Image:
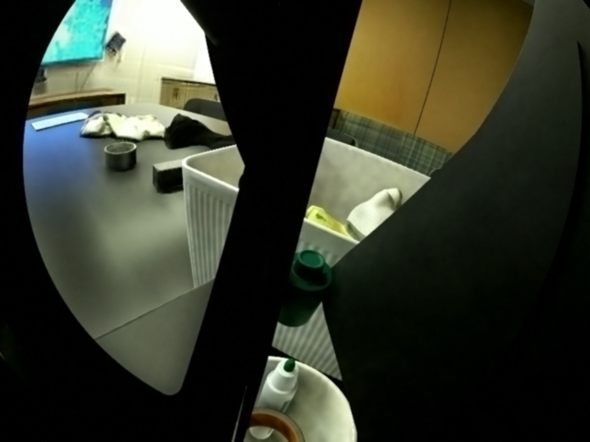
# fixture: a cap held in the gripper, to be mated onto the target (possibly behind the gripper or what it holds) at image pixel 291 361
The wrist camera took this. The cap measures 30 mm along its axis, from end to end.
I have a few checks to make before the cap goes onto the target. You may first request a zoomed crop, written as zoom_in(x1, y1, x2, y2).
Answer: zoom_in(210, 220, 370, 380)
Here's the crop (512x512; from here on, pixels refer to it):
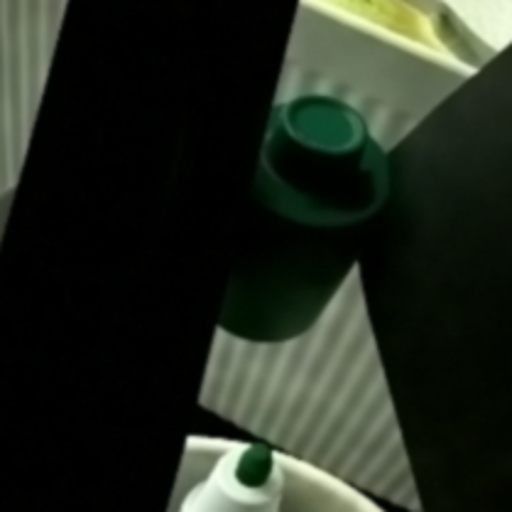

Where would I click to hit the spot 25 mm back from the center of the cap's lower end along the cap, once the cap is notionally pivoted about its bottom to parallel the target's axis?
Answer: (310, 144)

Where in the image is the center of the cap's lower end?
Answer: (258, 289)

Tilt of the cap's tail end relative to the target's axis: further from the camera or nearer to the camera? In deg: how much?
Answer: Nearer, 3°

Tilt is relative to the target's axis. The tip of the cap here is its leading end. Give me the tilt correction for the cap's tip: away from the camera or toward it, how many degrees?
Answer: Toward the camera, 3°

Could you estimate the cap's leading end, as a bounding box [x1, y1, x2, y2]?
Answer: [192, 238, 322, 346]

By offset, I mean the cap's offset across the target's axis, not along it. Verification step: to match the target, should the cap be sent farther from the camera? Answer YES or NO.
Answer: NO

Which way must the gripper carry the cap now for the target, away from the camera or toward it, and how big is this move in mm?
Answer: Toward the camera, 4.4 mm.

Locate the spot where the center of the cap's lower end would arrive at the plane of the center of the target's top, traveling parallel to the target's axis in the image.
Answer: (215, 407)

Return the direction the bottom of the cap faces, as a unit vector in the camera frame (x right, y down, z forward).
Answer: [-0.23, 0.82, 0.53]

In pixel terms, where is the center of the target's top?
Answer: (261, 451)

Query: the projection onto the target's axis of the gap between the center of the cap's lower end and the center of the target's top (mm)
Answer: 30.1 mm

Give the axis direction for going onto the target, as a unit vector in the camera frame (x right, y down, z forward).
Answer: [-0.23, 0.84, 0.48]
